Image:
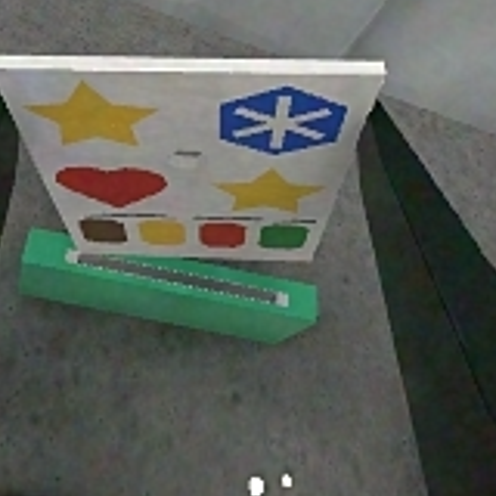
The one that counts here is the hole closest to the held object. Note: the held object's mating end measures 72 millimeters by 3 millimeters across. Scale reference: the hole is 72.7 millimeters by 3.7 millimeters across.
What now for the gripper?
Swing the held object's back end 15° right and 2° down in the image, pivoting on its leading end. Twist it 5° clockwise, as seen from its back end. Shift the held object 2.7 mm right. Then slide it straight in.
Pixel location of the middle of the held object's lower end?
(193,252)
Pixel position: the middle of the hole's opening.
(179,278)
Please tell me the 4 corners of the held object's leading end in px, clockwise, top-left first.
(81,243), (309,251), (310,262), (79,253)
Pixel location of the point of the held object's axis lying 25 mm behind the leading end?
(192,223)
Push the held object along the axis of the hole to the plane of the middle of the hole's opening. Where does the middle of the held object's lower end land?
(171,279)
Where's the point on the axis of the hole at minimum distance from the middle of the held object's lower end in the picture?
(202,251)
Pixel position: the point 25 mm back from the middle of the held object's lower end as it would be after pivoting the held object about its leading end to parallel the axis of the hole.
(214,227)
